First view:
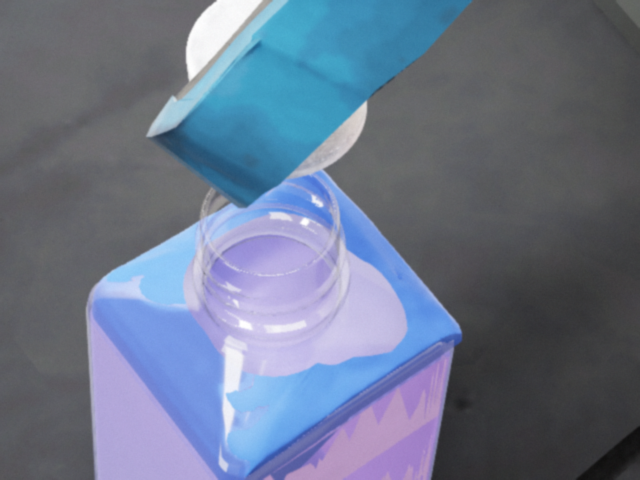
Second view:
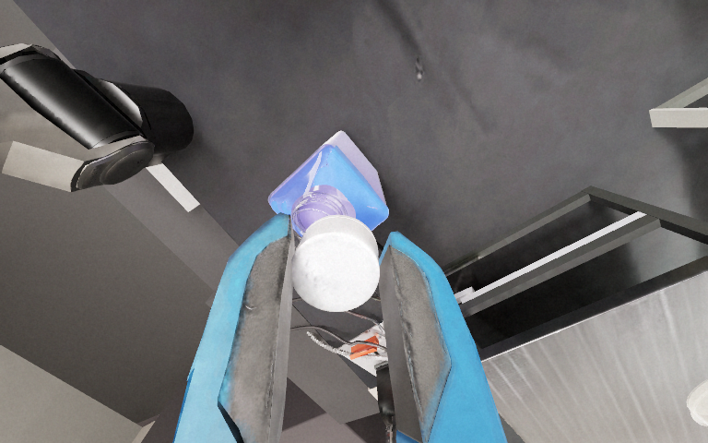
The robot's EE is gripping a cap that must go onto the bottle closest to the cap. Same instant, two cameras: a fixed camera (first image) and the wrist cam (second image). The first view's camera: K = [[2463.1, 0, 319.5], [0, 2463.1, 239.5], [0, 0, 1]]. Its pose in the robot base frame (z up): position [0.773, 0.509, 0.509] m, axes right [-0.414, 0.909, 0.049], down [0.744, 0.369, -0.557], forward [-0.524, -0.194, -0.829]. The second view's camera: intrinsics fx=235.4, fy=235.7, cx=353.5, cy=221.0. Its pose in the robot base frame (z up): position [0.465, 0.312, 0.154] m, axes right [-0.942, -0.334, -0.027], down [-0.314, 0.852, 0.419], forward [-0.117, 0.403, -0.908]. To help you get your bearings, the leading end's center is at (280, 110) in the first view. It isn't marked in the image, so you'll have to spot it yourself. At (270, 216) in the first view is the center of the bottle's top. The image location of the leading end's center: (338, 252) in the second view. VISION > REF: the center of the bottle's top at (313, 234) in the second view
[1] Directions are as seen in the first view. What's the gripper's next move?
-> Swing the cap's back end 7° right, pivoting on its leading end. Move the cap 0.9 mm left and 16.9 mm toward the camera. Then push it straight on.
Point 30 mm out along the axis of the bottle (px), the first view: (274, 141)
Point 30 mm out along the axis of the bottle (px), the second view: (302, 263)
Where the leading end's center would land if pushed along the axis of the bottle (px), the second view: (341, 234)
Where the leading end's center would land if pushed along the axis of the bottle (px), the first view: (277, 158)

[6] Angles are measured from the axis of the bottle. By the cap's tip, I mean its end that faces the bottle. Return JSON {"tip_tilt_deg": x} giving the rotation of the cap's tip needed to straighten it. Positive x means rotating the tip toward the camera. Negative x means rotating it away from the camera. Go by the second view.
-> {"tip_tilt_deg": 7}

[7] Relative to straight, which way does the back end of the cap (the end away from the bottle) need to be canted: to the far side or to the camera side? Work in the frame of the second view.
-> Far side
